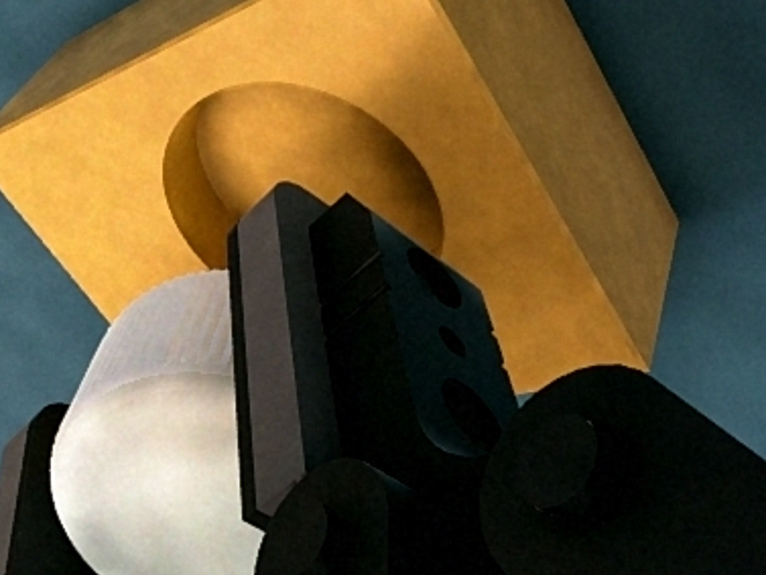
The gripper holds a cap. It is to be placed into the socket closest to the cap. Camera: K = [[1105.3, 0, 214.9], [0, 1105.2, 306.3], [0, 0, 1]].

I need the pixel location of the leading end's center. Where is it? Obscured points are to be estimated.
(244, 402)
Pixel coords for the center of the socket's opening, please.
(297, 212)
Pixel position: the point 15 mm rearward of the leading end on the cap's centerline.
(217, 494)
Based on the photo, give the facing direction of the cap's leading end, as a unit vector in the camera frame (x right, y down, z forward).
[0.19, -0.50, 0.84]
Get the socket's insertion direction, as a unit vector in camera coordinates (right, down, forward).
[0.39, -0.65, 0.65]
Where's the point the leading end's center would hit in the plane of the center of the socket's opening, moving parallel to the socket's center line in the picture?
(334, 230)
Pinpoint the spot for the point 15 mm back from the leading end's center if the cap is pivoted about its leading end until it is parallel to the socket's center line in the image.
(186, 511)
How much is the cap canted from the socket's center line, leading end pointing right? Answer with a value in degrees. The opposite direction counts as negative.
-6
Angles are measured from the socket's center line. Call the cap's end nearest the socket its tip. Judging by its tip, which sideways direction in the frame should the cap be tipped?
Right
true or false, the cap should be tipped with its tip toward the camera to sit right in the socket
true
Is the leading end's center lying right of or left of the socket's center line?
Right
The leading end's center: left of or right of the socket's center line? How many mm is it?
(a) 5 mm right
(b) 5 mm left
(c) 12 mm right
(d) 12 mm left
a
